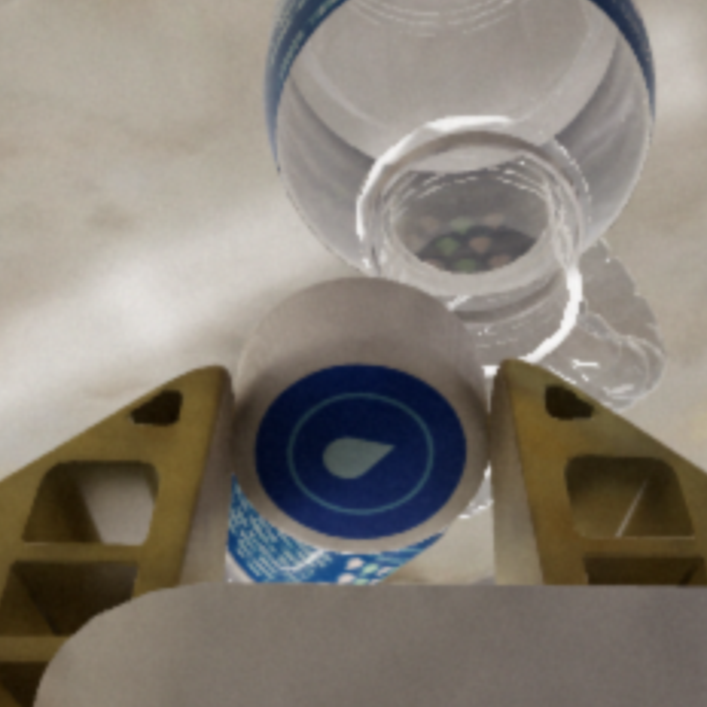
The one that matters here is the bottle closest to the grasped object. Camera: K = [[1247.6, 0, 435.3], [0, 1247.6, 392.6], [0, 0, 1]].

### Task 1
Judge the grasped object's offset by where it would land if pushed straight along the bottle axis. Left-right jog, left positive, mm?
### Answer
-16 mm
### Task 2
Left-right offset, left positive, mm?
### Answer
16 mm
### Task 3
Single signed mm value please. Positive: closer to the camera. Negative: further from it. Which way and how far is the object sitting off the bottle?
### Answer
-4
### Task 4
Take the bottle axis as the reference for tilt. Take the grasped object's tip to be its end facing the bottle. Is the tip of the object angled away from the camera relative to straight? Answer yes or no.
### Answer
yes
